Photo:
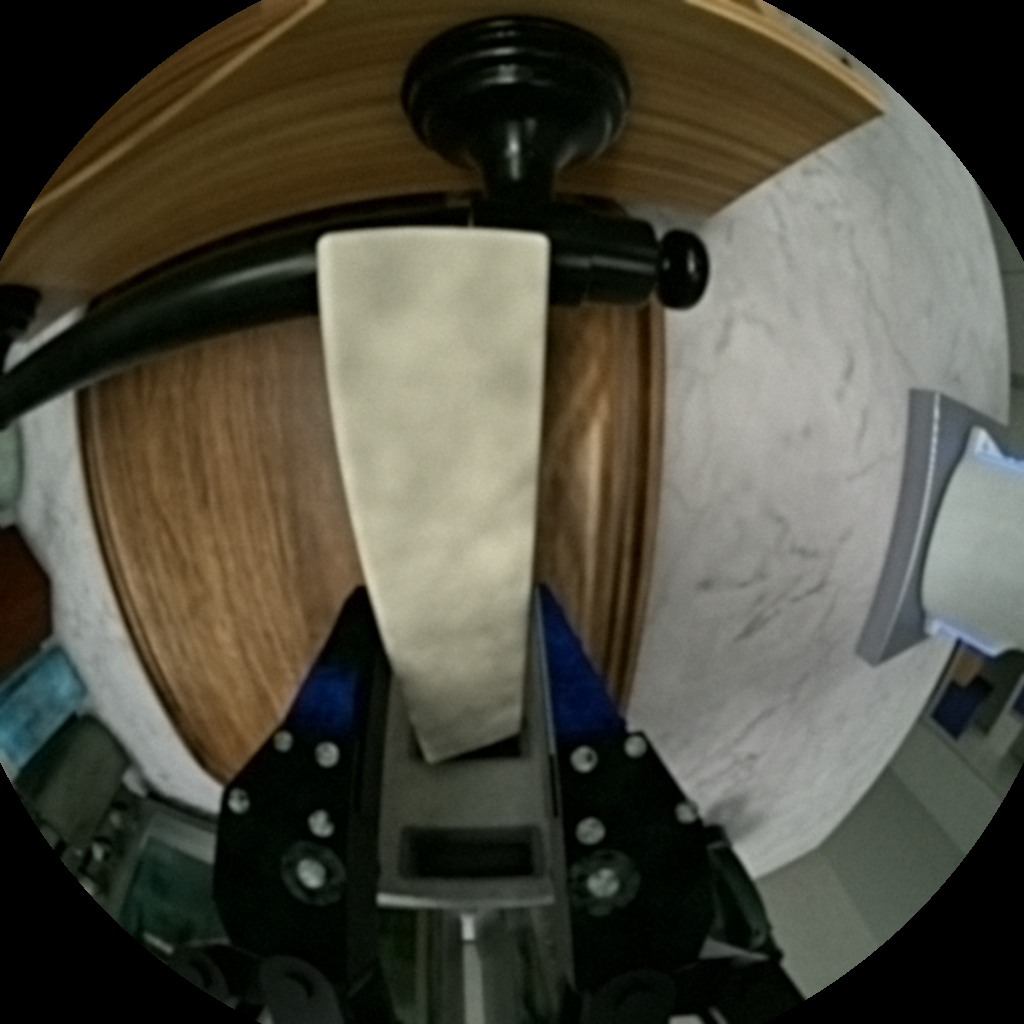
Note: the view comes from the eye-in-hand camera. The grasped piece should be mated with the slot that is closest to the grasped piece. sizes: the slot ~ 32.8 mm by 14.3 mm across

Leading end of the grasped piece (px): [469, 734]
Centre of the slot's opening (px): [469, 739]
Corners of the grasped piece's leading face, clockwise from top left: [417, 734], [505, 705], [521, 732], [428, 765]
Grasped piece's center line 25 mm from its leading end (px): [463, 693]
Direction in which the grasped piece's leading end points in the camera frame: [-0.02, 0.85, 0.52]
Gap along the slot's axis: 2.8 mm
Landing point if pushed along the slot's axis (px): [469, 739]

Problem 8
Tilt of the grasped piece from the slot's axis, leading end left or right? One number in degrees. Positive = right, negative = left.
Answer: 0.0

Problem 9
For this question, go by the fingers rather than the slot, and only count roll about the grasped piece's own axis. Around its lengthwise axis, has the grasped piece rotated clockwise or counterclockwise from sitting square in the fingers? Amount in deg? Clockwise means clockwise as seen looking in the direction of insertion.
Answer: 22.3 degrees counterclockwise

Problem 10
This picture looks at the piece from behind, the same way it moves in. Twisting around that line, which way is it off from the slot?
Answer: Counterclockwise.

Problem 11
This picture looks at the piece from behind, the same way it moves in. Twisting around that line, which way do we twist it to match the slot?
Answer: Clockwise.

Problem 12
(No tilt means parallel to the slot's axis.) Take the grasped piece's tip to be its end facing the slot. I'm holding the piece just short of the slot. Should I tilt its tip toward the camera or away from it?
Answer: Toward the camera.

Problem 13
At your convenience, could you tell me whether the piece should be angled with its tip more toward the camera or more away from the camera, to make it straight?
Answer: Toward
